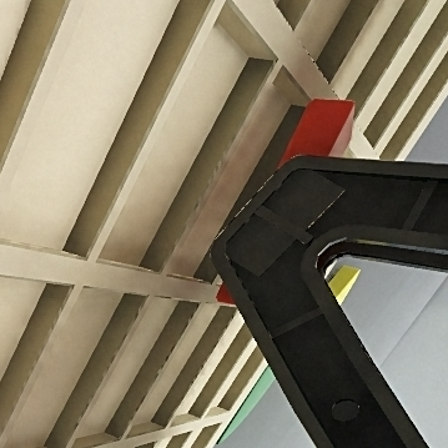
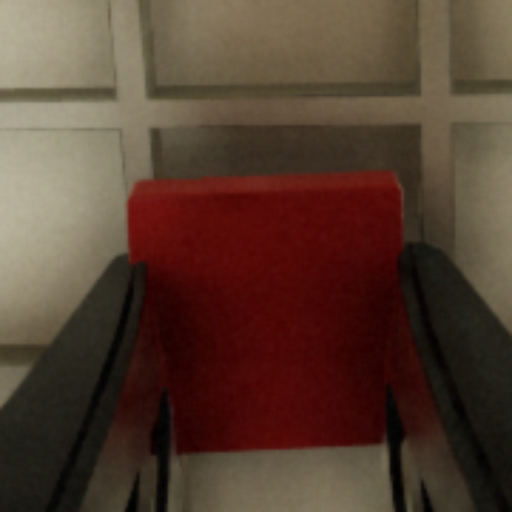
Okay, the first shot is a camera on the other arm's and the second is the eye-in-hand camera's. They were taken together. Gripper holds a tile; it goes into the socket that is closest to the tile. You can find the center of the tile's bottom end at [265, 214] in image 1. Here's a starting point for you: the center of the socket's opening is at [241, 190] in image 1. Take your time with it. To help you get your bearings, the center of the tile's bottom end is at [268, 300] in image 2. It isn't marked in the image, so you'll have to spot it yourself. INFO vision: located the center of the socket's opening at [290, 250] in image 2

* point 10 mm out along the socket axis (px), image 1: [313, 205]
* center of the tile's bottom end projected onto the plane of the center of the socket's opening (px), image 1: [229, 206]

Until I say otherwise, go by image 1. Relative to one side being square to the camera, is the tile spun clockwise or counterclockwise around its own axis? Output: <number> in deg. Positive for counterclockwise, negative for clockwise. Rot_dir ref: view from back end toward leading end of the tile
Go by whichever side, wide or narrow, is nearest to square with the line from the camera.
-5

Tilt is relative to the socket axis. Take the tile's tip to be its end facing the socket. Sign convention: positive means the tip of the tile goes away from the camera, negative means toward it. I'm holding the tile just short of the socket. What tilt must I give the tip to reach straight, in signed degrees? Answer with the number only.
7

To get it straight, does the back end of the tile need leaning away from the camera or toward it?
Toward the camera
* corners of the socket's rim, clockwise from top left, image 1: [282, 65], [315, 107], [211, 284], [166, 274]
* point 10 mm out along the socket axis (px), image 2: [280, 304]

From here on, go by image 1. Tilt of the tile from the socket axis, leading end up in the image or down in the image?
down

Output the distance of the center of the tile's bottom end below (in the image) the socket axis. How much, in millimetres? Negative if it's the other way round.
2.3

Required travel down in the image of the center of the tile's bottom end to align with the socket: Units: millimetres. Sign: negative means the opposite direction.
-2.3

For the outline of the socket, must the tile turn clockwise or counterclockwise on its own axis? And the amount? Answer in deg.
counterclockwise, 1°

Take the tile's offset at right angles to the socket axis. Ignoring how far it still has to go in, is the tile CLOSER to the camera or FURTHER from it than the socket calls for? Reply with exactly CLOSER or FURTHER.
CLOSER
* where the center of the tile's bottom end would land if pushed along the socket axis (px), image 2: [274, 272]
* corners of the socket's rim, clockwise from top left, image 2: [151, 128], [419, 125], [424, 367], [170, 365]
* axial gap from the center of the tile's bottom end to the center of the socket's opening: 5.2 mm
